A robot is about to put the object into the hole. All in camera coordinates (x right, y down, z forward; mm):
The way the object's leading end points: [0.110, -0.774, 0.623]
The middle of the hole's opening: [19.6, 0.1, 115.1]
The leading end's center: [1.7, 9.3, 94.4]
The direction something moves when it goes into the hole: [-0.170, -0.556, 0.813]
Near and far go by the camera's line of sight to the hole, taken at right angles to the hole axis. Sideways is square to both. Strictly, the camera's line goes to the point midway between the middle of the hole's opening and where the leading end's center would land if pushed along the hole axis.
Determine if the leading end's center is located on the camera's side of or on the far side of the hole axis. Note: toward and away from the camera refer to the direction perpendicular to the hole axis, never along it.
camera's side

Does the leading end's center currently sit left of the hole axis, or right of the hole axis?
left

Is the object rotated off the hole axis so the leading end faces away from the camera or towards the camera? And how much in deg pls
towards, 10°

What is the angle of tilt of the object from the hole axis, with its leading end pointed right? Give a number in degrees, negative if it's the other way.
21
